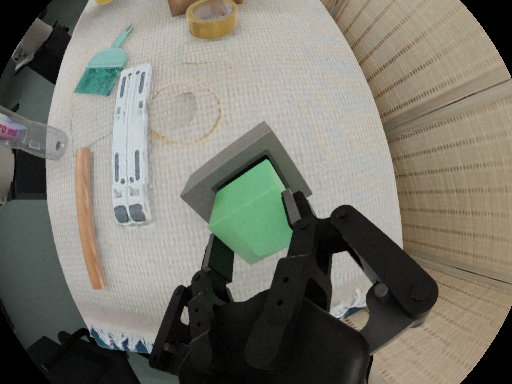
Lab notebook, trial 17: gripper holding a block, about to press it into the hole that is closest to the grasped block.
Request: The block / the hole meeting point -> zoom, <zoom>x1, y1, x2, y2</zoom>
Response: <zoom>180, 100, 320, 240</zoom>
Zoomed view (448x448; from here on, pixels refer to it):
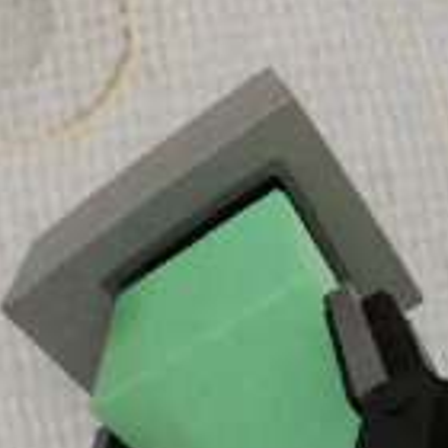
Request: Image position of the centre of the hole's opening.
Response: (244, 295)
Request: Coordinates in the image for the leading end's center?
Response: (247, 309)
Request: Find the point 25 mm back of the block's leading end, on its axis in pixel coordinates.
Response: (251, 360)
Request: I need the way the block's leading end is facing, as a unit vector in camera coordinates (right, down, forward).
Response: [-0.03, -0.50, 0.87]
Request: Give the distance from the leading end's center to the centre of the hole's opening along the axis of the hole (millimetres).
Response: 8.6
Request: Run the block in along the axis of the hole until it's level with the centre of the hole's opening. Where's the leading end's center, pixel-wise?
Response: (245, 294)
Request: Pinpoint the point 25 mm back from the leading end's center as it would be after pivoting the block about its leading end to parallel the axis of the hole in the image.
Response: (256, 359)
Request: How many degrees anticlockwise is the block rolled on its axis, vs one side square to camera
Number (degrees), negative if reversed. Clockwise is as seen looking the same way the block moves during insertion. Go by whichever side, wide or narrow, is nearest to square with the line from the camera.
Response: 32
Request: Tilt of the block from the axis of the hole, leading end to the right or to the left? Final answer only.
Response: right
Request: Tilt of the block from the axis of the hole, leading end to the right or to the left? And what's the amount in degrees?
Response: 3 degrees right
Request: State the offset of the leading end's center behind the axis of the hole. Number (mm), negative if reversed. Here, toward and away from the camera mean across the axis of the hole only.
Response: -0.2
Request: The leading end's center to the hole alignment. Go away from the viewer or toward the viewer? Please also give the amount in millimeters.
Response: 0.2 mm away
